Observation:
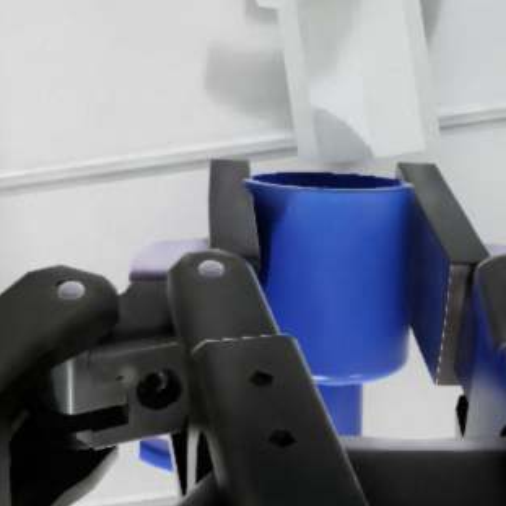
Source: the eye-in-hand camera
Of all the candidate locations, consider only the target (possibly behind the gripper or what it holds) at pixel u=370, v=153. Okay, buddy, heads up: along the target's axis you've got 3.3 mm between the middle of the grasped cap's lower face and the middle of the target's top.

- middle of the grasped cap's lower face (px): (326, 179)
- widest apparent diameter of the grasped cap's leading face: 173 px
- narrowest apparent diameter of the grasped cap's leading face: 18 px
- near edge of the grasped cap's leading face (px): (325, 189)
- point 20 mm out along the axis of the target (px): (386, 266)
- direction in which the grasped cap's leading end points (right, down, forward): [0.02, -1.00, 0.03]
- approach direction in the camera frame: [-0.14, -0.99, 0.05]
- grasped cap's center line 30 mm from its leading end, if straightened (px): (352, 352)
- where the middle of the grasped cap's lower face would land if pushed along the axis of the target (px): (324, 161)

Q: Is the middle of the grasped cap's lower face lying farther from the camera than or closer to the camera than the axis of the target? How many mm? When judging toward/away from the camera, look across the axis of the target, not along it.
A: Unclear from this view: probably between 13.0 mm closer and 3.0 mm farther. I'd look again from closer, or from another side.

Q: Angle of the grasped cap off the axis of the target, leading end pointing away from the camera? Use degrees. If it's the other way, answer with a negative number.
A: 0

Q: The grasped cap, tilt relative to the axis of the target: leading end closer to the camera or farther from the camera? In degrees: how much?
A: 0°

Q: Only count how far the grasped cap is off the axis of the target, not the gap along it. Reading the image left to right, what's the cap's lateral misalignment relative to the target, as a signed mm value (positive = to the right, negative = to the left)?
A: -8.2 mm

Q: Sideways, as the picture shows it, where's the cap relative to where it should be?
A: Too far left

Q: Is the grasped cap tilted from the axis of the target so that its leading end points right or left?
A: right

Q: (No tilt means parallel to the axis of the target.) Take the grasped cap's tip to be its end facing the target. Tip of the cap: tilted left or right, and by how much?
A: Right by 10°
